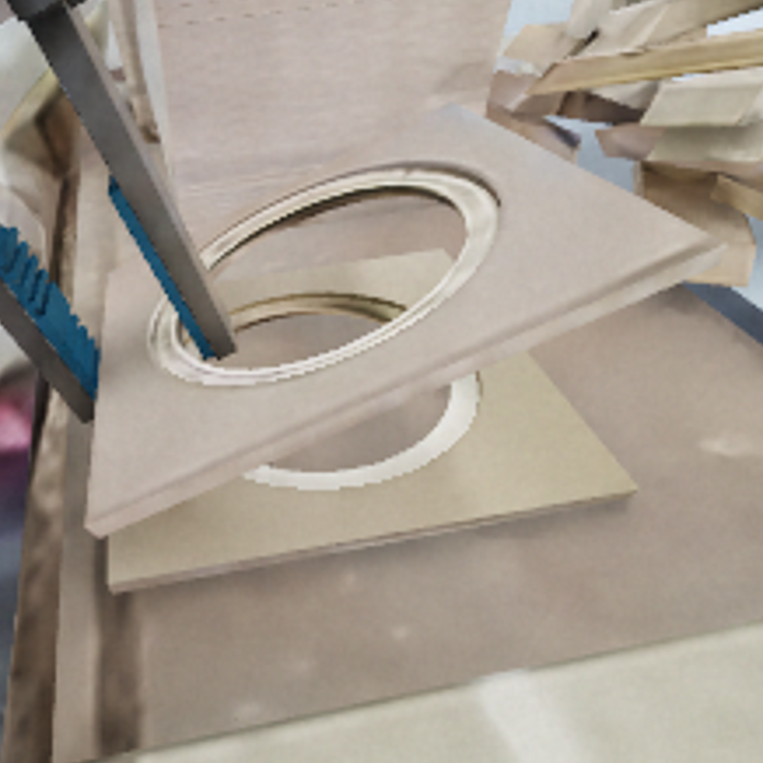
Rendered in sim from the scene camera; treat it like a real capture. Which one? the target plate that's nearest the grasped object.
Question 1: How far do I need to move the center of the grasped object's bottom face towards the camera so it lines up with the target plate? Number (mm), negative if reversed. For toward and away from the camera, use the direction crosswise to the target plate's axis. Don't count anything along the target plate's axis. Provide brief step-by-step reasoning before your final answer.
Leading end at (315,278), target plate at (317,373)
Gap along the axis ≈ 31.5 mm
Pushed straight on, it lands at (316,375)
Its miss has a component of 1.9 px towards the camera
Scale that way ≈ 2.07 px/mm
Offset = 1.9 / 2.07 = 0.9 mm
Answer: -0.9
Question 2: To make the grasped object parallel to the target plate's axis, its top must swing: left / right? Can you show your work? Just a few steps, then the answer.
Leading end at (315,278)
10 mm back along its center line: (302,245)
If it were straight, that would be at (315,242)
The difference has a component of 13.5 px left
At about 4.0 px/mm, that's 13.5 / 4.0 = 3.4 mm
Its top leans asin(3.4 / 10) = 20° that way, so its leading end points right
Answer: right
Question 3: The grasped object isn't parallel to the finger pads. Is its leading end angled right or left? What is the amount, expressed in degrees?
Can't tell exactly from this view: probably between 23° left and 20° right. I'd look again from closer, or from another side.
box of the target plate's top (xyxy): [104, 247, 642, 586]
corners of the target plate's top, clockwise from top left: (105,297), (443,247), (642,490), (104,586)
